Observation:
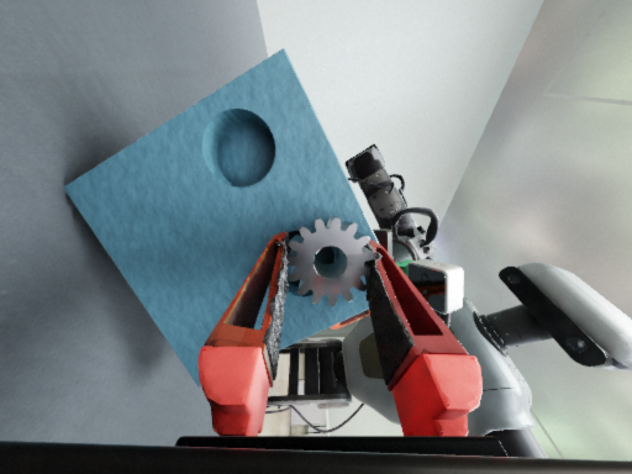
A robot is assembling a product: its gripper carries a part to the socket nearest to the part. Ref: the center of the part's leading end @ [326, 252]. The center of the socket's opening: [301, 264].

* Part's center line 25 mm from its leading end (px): [330, 262]
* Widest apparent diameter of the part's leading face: 71 px
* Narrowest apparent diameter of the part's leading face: 69 px
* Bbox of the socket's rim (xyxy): [267, 230, 336, 296]
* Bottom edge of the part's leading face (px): [326, 286]
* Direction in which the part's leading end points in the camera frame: [-0.01, -0.11, 0.99]
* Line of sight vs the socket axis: 18 degrees
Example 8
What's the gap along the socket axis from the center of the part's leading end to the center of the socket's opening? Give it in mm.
Can't tell exactly from this far: about 0 to 11 mm. A closer look would help.
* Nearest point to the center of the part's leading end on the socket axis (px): [301, 266]
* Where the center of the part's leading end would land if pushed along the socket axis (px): [326, 250]
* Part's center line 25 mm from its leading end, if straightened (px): [328, 263]
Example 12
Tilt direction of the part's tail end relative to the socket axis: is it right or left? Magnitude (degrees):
Right, 2 degrees
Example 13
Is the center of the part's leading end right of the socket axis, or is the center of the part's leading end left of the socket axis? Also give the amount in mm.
Right, 15.4 mm
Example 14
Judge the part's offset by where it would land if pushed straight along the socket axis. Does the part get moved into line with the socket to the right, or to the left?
left
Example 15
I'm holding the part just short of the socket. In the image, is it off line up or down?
up
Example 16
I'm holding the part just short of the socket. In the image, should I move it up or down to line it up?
down
